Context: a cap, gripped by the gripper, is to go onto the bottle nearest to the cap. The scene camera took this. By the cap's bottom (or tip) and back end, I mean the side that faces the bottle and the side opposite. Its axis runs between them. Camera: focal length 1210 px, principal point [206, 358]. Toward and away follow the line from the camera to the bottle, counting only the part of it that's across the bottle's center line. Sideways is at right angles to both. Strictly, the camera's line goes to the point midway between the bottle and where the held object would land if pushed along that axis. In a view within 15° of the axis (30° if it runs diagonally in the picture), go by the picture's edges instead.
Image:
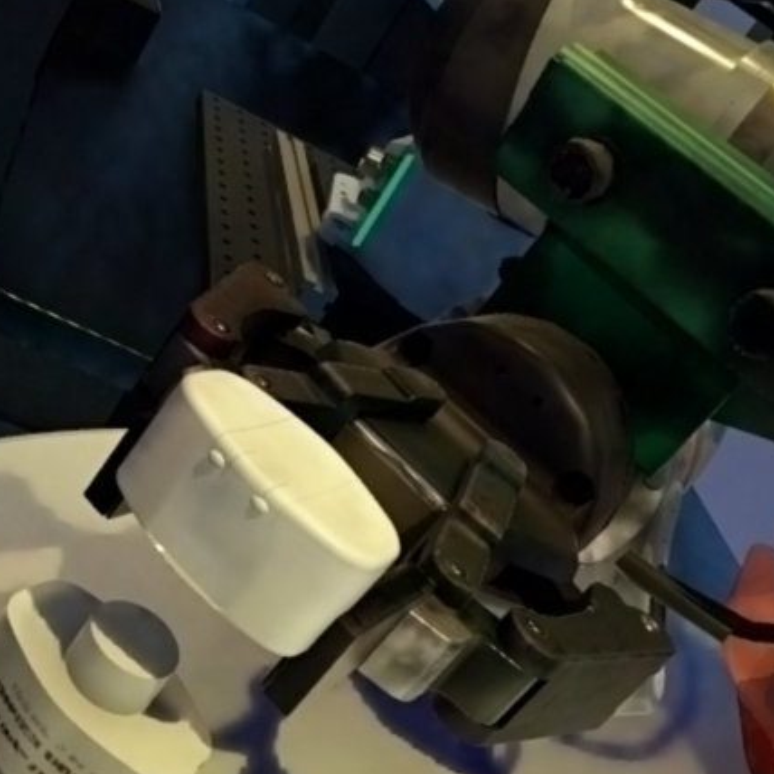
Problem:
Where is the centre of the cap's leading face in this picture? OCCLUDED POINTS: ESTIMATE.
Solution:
[219, 551]

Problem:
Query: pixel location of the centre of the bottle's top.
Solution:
[135, 637]

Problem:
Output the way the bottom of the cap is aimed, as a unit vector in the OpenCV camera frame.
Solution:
[-0.54, 0.74, 0.39]

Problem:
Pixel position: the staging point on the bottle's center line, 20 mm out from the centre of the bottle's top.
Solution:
[189, 562]

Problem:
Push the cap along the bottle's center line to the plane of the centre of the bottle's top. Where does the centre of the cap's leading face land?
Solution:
[161, 631]

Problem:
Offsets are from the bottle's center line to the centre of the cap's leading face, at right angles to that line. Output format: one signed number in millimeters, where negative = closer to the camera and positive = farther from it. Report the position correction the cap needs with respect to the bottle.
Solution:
-5.9

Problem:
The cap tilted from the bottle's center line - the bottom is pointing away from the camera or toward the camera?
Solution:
toward

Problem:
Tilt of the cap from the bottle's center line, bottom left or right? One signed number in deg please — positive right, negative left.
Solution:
-2

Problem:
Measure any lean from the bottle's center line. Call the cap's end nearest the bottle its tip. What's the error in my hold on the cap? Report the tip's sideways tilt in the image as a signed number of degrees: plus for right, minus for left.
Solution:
-2°
